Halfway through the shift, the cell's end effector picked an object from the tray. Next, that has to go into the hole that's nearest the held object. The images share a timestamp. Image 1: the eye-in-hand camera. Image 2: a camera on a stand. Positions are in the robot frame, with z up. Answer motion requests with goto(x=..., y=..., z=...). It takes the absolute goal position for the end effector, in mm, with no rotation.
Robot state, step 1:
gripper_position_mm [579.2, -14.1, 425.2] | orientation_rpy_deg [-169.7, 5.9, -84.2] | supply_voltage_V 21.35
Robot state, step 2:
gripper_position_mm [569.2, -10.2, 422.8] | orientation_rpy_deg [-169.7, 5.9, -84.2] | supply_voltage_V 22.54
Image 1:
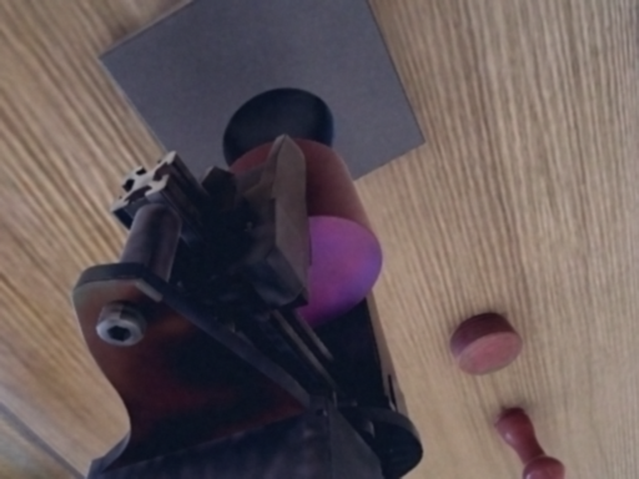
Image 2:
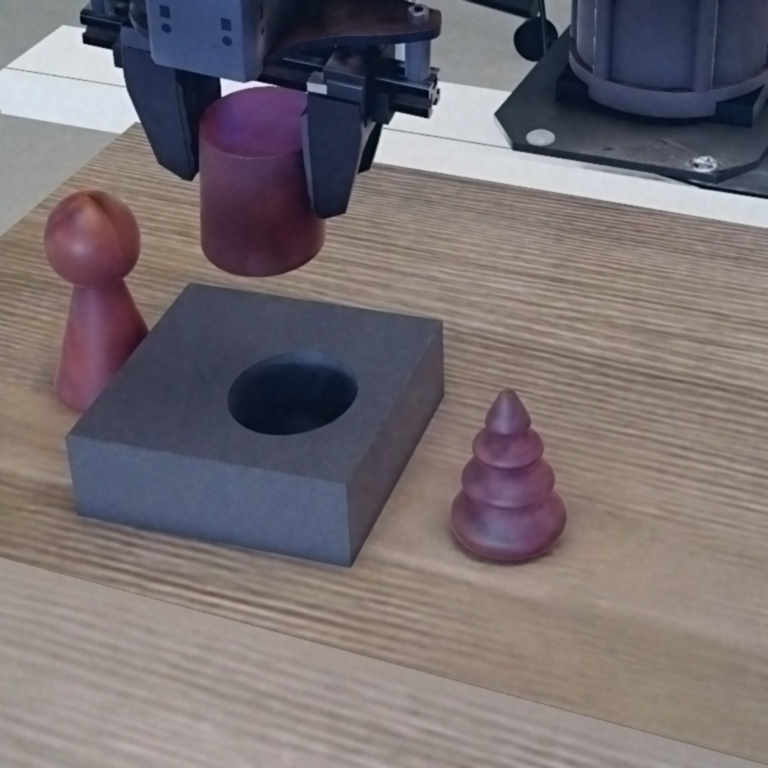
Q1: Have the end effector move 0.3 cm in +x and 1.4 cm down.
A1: goto(x=572.2, y=-10.2, z=408.8)
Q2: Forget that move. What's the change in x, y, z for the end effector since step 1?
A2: [-10.0, 3.9, -2.4]
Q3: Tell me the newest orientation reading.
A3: [-169.7, 5.9, -84.2]
